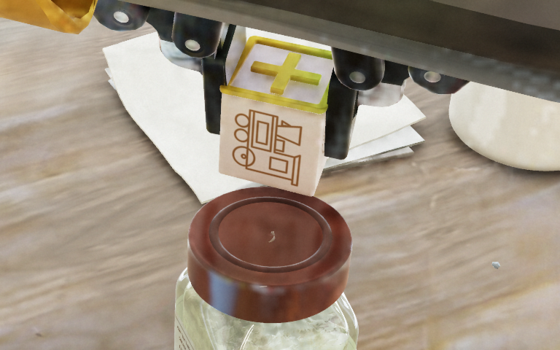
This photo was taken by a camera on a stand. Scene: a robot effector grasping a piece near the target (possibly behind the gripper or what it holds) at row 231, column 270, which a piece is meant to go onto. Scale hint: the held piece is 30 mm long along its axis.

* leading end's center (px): [277, 155]
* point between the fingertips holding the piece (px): [285, 118]
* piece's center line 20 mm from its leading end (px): [283, 100]
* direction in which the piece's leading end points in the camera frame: [-0.09, 0.77, 0.64]
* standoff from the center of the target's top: 4.7 mm
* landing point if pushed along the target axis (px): [276, 169]
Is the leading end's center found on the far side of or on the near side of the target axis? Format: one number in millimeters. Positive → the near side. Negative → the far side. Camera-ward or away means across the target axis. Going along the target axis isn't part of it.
-30.3
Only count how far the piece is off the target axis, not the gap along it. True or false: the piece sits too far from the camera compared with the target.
True
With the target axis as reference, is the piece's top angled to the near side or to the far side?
near side
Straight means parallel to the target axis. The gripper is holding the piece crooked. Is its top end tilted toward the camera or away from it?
toward
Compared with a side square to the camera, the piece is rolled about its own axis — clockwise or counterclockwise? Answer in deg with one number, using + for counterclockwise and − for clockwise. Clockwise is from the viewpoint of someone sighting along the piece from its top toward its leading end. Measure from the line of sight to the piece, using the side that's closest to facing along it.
-10
